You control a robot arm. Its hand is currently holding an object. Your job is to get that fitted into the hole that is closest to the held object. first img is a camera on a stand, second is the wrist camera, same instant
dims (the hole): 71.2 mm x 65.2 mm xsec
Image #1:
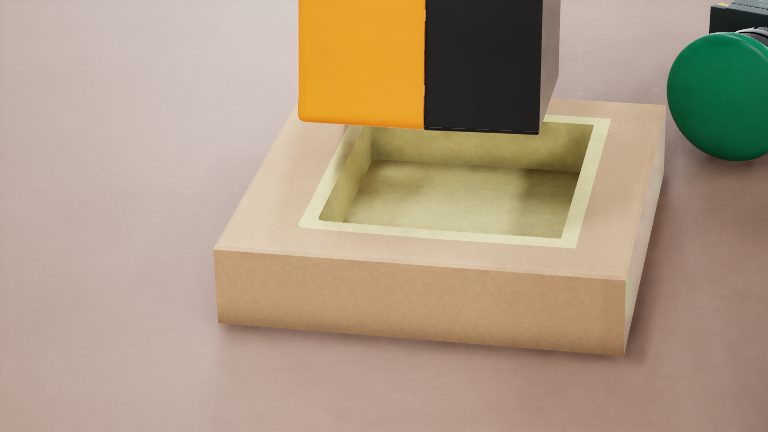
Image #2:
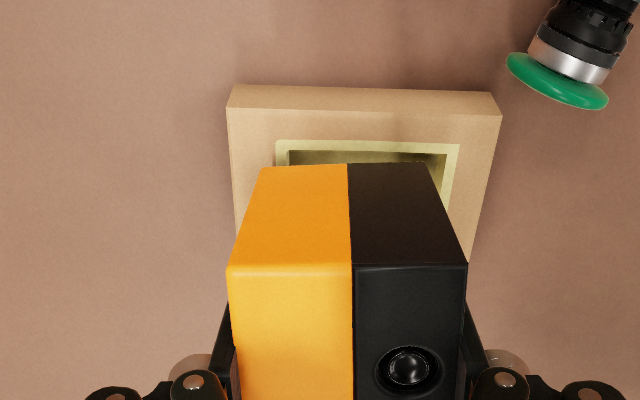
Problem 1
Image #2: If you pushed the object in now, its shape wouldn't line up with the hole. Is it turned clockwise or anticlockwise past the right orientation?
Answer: It's turned anticlockwise past it.
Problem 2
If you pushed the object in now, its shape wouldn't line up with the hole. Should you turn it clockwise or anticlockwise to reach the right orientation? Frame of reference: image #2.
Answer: Turn it clockwise.
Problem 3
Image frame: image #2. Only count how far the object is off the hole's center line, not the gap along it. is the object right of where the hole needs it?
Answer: no
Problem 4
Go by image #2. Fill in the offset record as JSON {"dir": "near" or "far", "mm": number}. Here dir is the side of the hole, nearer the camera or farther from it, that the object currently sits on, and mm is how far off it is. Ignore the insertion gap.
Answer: {"dir": "near", "mm": 4.1}
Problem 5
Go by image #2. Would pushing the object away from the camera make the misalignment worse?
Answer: No
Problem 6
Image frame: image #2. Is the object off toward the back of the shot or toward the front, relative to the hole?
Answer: Toward the front
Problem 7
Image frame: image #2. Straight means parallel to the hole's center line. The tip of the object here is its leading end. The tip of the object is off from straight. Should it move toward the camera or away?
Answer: toward
